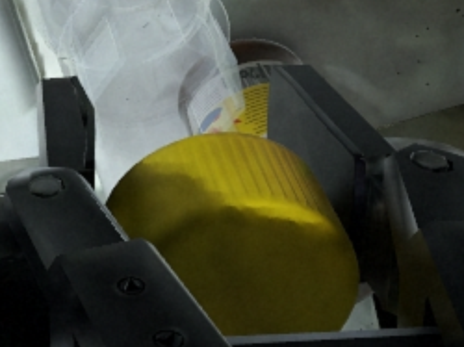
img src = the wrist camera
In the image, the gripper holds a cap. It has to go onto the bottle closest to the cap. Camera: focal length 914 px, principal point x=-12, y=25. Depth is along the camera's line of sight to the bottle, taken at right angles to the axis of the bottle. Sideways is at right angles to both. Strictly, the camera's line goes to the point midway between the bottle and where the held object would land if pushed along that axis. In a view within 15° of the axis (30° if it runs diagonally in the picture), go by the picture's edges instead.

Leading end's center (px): x=210, y=224
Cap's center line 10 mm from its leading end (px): x=226, y=269
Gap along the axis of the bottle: 26.8 mm
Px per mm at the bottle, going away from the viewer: 4.2
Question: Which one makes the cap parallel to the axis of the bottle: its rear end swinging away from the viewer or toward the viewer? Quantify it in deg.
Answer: Away, 9°
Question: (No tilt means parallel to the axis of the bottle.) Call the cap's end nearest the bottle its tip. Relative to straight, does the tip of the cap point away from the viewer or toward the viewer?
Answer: away
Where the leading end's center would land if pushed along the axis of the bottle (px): x=169, y=112
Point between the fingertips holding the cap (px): x=173, y=116
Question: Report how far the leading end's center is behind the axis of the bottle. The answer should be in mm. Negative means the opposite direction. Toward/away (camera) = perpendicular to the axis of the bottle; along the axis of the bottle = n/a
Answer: 1.6
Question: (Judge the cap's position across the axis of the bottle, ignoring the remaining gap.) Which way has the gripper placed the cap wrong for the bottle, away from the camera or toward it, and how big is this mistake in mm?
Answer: Away from the camera, 1.6 mm.
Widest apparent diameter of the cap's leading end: 227 px
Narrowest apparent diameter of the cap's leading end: 174 px
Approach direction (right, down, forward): [-0.08, -0.57, 0.82]
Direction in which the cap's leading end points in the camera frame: [-0.02, -0.45, 0.89]
